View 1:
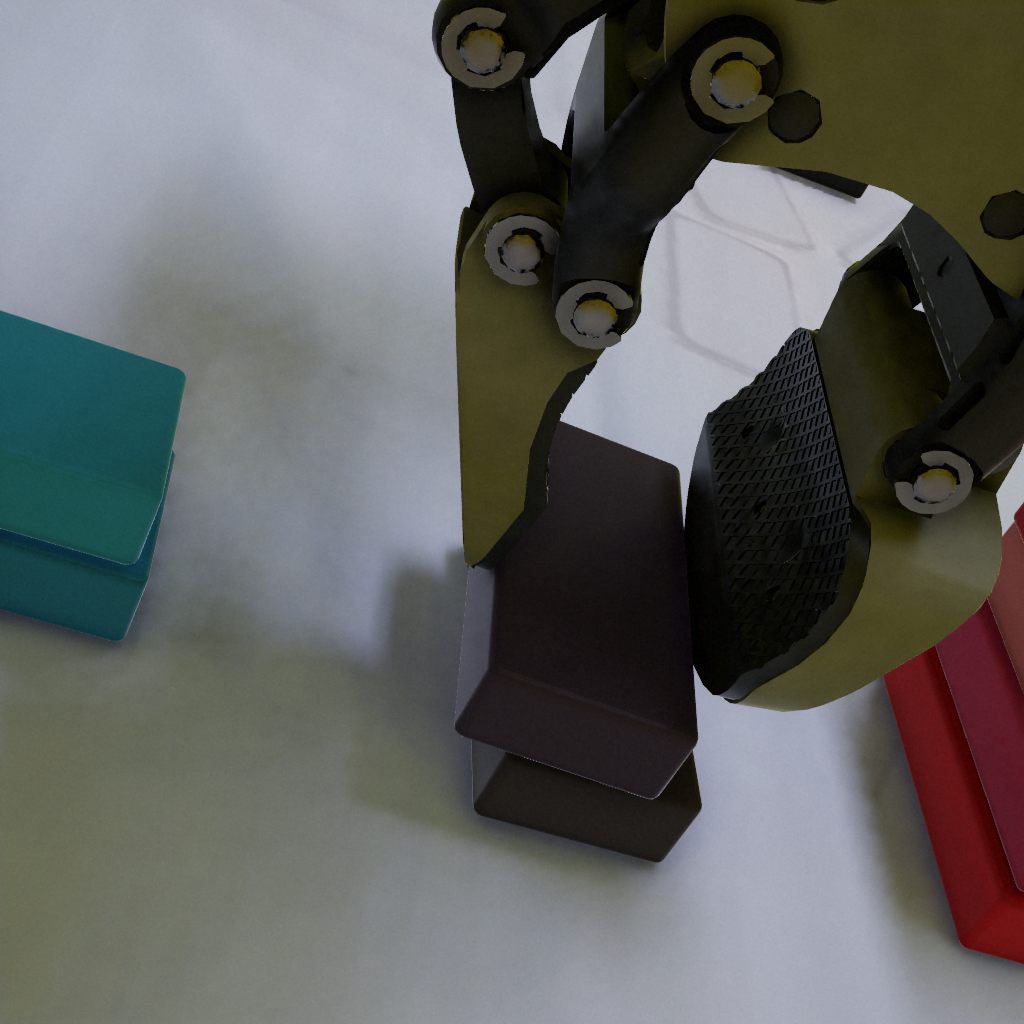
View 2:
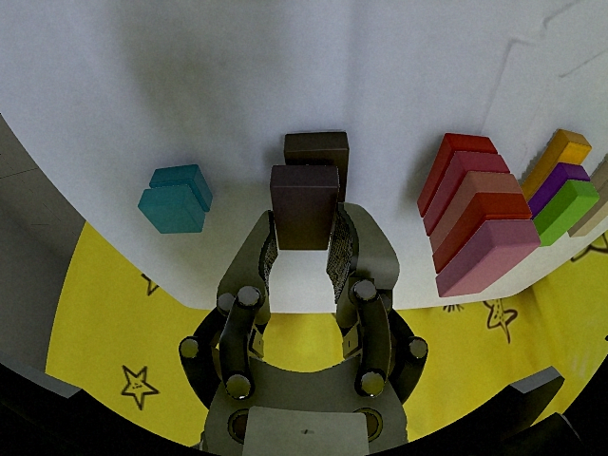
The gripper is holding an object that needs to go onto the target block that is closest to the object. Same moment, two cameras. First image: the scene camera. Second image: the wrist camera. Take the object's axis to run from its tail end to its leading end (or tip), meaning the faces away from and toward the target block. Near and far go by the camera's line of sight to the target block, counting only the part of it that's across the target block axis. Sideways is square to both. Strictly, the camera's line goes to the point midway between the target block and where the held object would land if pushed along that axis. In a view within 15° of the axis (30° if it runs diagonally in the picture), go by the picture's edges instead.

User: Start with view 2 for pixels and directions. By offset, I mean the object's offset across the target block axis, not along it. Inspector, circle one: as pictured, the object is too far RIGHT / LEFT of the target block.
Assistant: Left
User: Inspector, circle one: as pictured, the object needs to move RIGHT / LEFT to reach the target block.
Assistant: Right
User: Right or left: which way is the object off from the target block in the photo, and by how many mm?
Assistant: Left, 8 mm
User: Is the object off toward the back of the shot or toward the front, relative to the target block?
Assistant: Toward the back
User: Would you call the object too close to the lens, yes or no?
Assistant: No
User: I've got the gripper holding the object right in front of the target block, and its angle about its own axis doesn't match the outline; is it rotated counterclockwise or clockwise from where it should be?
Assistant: It's rotated 4.2° clockwise from where it should be.
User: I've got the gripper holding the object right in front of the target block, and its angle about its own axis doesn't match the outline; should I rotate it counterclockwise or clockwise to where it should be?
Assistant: Rotate it 4.2° counterclockwise.
